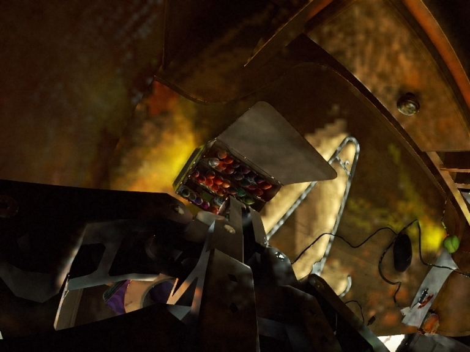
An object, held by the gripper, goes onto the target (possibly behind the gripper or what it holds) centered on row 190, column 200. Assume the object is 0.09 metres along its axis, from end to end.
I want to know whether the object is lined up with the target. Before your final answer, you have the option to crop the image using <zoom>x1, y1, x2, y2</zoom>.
<zoom>170, 140, 270, 240</zoom>
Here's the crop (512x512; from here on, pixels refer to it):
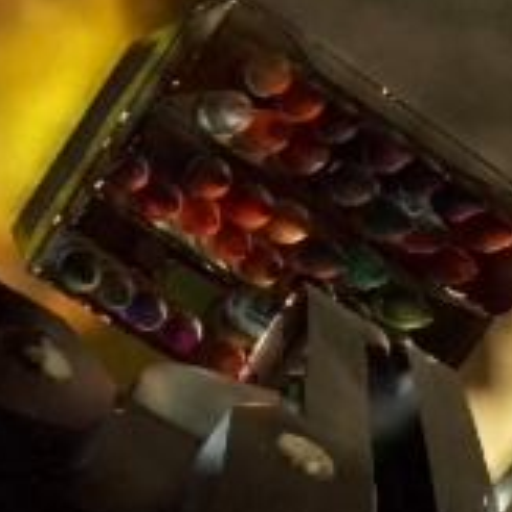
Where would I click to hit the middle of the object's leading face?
(248, 306)
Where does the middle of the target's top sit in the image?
(154, 256)
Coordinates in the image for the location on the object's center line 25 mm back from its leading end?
(271, 316)
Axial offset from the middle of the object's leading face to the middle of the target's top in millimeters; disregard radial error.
Unclear from nearly end-on: probably 86 to 117 mm. A look from the side would help.
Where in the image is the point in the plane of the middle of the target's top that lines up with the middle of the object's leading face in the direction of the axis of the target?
(158, 248)
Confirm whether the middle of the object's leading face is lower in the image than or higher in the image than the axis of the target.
Higher
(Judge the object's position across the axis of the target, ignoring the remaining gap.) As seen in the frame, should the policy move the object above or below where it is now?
Below
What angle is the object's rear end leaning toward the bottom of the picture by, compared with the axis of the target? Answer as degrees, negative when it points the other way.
-5.4
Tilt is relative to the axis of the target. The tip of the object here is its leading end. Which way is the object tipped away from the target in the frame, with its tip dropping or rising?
dropping
